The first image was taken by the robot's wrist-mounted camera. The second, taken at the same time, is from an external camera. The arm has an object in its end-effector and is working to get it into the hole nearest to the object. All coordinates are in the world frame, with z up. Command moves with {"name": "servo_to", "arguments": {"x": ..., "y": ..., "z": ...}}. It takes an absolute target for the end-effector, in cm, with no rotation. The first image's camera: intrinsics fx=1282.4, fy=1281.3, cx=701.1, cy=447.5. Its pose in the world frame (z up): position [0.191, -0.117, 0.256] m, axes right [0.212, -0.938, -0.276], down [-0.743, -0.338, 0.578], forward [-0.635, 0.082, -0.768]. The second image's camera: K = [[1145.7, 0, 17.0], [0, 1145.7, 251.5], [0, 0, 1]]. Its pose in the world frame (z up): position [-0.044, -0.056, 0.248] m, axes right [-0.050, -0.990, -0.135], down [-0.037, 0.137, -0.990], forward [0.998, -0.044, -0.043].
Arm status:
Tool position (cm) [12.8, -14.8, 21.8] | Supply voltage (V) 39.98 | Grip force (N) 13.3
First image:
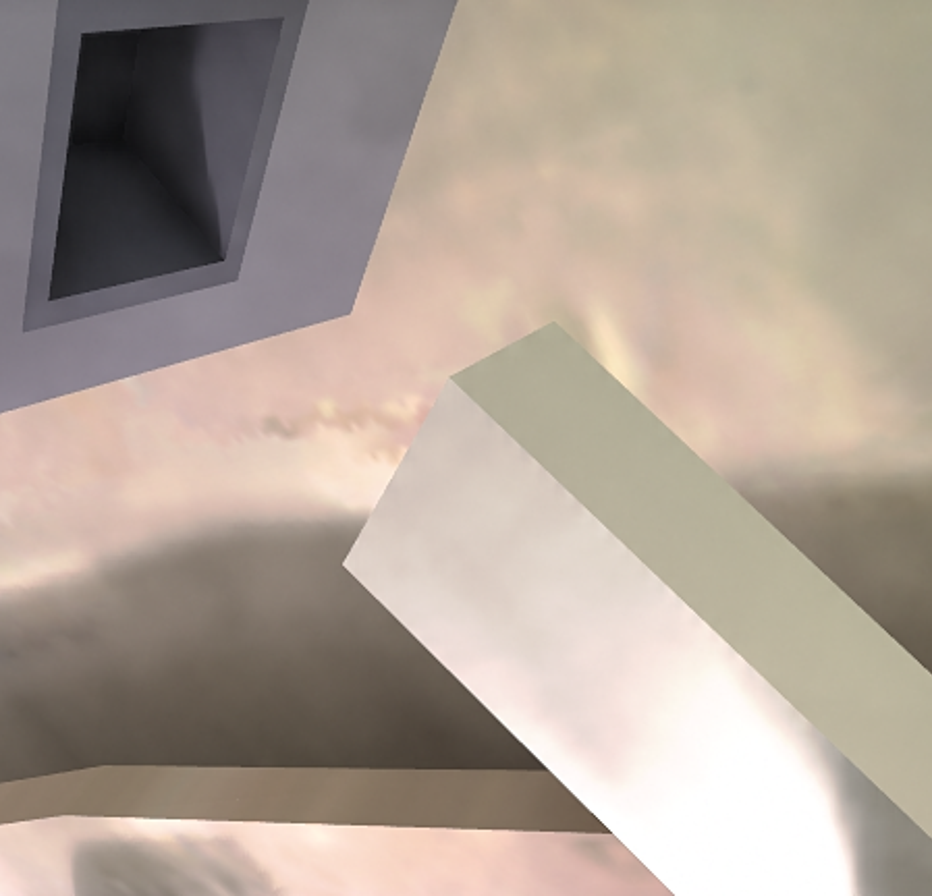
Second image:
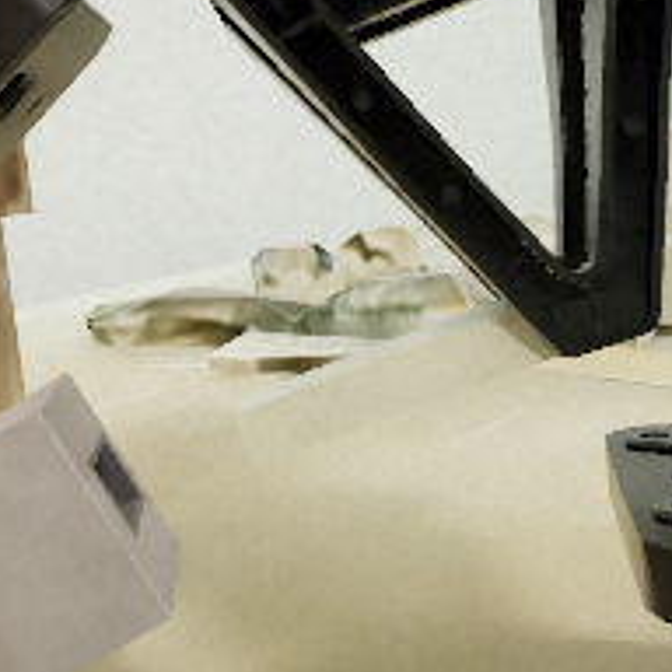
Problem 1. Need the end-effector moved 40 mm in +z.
{"name": "servo_to", "arguments": {"x": 12.8, "y": -14.8, "z": 25.8}}
